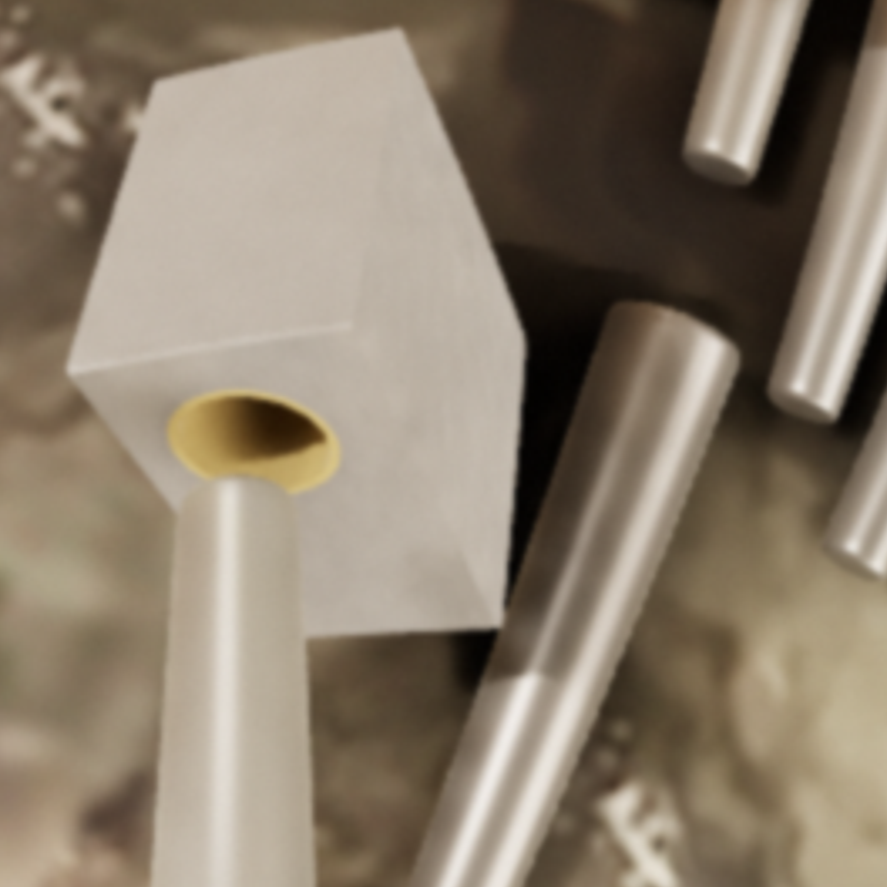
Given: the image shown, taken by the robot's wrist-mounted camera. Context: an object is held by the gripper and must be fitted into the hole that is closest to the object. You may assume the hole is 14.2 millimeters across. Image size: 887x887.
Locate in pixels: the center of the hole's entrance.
[253, 444]
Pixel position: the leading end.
[238, 506]
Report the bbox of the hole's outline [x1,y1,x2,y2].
[176, 396, 330, 489]
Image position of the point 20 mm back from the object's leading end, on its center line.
[236, 705]
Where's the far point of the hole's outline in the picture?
[245, 487]
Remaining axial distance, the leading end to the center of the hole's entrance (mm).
10 mm
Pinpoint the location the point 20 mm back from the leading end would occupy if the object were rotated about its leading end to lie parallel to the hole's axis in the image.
[199, 708]
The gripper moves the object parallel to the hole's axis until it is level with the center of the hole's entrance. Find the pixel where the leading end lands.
[255, 421]
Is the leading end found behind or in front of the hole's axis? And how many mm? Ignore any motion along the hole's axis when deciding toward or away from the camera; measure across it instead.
4 mm in front
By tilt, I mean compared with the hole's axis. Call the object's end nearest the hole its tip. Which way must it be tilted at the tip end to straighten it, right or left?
right
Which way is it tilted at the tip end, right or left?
left
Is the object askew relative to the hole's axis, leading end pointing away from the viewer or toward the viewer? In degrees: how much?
4° away
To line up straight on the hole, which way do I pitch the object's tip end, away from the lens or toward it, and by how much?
Toward the lens, 4°
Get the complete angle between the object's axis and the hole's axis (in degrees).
9
